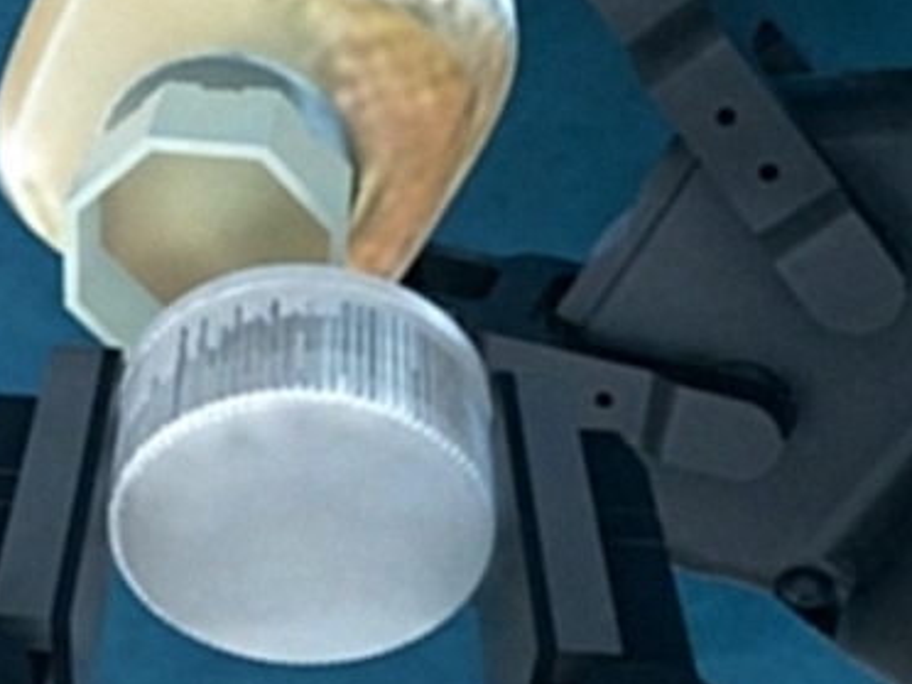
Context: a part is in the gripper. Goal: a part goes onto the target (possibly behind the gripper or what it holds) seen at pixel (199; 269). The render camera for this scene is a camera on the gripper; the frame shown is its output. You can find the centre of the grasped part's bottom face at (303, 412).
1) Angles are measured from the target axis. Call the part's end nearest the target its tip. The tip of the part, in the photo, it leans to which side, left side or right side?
left
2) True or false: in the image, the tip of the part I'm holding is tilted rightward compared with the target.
False
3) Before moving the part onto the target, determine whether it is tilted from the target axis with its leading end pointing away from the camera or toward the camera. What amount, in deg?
toward, 6°
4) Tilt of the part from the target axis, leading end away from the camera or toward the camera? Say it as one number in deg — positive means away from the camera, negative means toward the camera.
-6
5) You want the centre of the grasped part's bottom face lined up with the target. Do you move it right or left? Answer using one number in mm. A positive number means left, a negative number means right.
13.2
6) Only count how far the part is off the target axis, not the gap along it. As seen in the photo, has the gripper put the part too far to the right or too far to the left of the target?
It has put it too far to the right.
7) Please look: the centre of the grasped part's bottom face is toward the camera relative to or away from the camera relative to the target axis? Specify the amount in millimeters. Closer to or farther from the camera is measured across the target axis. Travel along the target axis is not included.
away, 6.5 mm
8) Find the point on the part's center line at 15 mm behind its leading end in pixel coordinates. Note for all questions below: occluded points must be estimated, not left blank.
(300, 520)
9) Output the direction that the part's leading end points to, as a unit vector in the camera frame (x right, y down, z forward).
[0.07, -0.62, 0.78]
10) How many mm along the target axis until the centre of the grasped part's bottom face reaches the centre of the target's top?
12.4 mm
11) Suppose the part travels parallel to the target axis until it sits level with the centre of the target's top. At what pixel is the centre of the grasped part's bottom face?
(312, 346)
